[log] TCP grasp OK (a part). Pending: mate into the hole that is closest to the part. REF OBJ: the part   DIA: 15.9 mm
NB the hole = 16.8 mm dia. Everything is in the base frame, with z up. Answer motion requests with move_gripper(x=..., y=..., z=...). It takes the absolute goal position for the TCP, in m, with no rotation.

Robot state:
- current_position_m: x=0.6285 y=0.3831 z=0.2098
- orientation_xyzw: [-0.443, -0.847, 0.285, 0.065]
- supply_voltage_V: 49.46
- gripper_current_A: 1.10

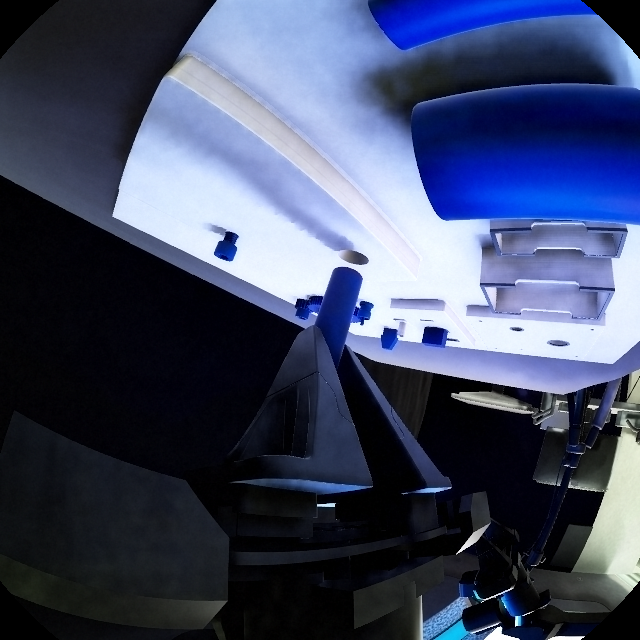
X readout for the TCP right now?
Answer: 0.6285
